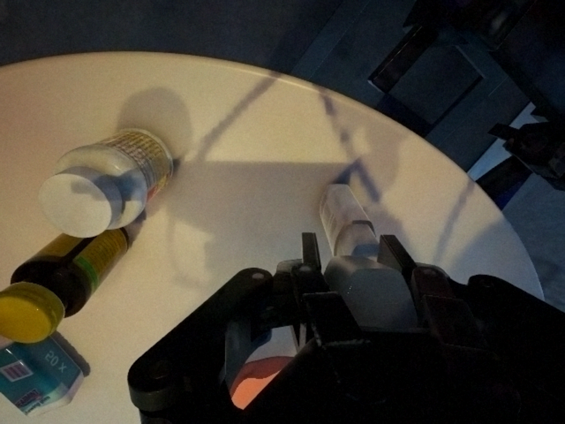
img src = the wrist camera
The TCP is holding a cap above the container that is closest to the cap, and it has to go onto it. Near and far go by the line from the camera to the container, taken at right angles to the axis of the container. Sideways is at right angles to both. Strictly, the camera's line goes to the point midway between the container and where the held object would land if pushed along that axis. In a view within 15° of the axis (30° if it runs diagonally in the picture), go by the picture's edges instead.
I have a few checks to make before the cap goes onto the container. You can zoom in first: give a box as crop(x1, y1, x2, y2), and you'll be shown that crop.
crop(210, 140, 460, 390)
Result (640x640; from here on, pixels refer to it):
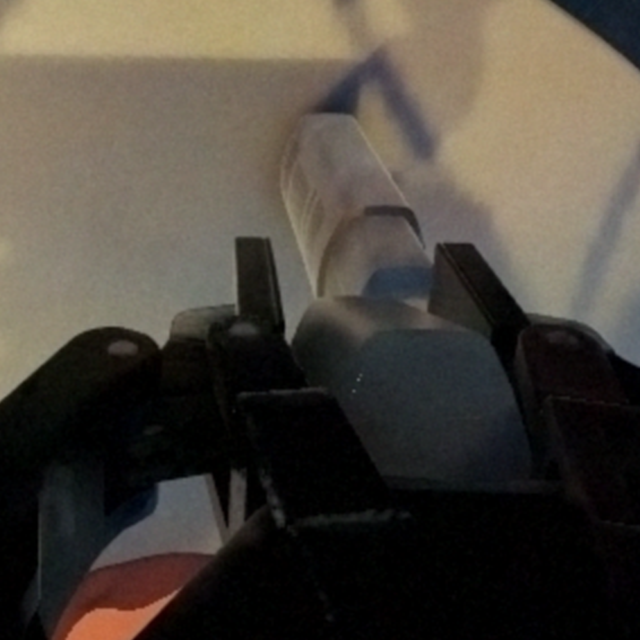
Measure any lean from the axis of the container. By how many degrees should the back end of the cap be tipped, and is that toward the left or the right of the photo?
9.7°, toward the left.
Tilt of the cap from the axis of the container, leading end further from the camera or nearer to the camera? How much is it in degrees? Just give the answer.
further, 25.6°
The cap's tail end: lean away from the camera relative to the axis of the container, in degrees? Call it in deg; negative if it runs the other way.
-25.6
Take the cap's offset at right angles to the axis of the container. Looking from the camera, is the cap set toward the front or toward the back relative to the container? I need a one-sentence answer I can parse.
It is set toward the front.
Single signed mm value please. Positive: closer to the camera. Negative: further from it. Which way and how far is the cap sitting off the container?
19.3
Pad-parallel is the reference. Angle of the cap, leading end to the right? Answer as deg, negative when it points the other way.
-2.7
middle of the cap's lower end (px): [354, 418]
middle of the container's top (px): [395, 339]
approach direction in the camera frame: [-0.02, -0.42, 0.91]
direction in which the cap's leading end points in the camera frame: [-0.02, 0.04, 1.00]
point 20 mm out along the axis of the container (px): [419, 394]
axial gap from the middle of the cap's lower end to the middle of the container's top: 42.1 mm
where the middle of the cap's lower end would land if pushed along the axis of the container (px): [316, 294]
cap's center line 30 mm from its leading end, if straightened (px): [395, 554]
